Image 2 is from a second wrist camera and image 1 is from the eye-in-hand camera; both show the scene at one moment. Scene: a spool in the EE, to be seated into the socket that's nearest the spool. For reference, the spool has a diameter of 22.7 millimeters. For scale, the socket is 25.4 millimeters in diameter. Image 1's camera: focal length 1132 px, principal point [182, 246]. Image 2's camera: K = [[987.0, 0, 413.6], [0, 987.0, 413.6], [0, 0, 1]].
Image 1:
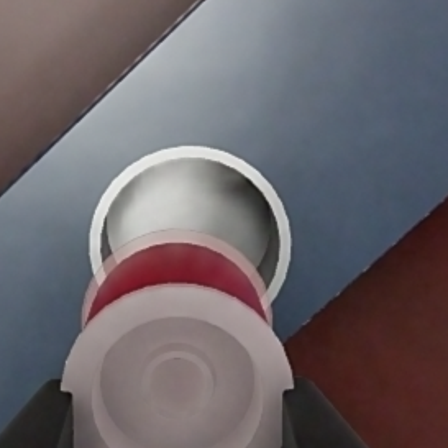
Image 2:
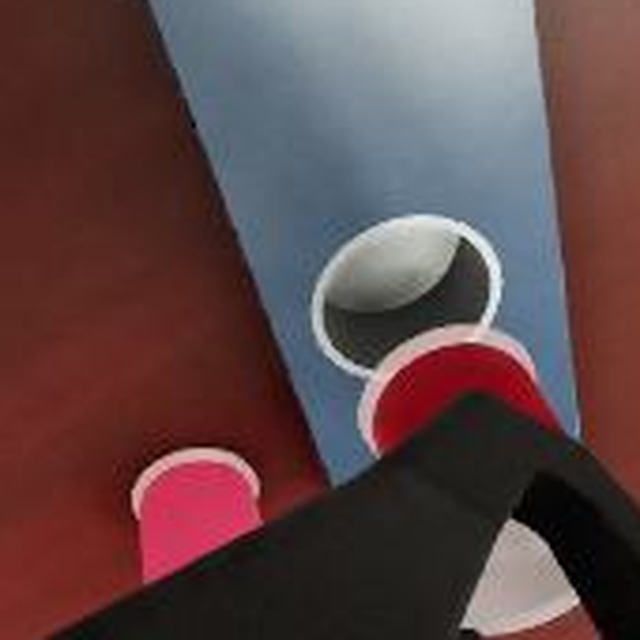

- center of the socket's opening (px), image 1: [190, 246]
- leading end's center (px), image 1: [176, 320]
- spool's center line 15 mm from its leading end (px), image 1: [177, 359]
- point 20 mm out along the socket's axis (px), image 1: [192, 281]
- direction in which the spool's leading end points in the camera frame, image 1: [-0.01, -0.22, 0.98]
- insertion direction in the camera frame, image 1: [-0.01, -0.21, 0.98]
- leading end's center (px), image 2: [446, 397]
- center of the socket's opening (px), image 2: [408, 303]
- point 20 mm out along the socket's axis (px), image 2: [448, 390]
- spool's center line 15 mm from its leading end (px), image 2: [485, 482]
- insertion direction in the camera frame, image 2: [-0.27, -0.65, 0.71]
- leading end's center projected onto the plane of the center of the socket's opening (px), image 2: [394, 285]
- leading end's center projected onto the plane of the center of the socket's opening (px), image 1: [176, 270]
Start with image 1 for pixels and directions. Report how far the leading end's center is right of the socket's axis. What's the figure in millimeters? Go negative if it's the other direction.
-1.9
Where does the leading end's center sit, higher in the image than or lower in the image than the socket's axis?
lower
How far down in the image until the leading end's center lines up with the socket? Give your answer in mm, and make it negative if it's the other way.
-3.5
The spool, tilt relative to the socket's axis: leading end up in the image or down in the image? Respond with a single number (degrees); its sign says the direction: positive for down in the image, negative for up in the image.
0
